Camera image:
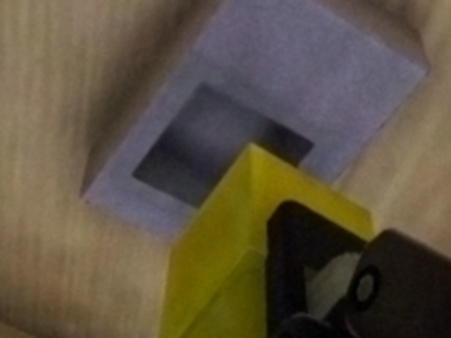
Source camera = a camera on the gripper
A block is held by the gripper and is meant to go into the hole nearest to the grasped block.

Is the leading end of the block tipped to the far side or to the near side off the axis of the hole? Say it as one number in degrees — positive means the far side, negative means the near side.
7.0

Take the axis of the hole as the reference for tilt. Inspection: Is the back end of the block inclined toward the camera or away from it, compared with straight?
The back end is inclined 7.0° toward the camera.

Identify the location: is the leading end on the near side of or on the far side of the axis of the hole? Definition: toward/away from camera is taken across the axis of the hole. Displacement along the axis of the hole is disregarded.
Near side

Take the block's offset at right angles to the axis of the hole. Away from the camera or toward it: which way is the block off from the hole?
toward
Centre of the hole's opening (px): (222,159)
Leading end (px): (270,231)
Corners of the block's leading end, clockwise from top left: (250,141), (372,213), (289,313), (169,249)
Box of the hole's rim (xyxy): [130, 80, 316, 231]
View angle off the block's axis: 32.9°
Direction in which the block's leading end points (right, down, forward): [-0.06, -0.43, 0.90]
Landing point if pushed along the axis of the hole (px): (266,143)
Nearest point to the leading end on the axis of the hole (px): (220,248)
